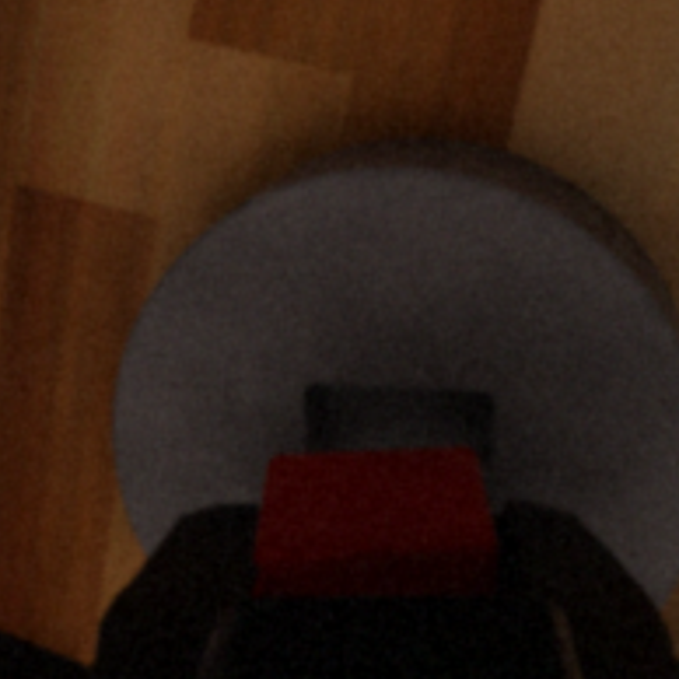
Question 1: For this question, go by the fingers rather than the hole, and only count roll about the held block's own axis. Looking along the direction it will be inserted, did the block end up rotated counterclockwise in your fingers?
Yes
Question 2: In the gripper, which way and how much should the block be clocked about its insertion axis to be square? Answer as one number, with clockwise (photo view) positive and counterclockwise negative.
3°
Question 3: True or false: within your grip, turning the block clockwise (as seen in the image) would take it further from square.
False
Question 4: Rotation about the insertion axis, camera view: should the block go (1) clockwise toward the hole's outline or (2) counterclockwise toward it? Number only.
1
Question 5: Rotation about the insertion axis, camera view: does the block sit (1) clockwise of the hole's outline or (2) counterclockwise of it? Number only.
2
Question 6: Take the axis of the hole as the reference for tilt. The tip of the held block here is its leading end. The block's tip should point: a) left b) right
b
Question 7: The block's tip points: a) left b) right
a
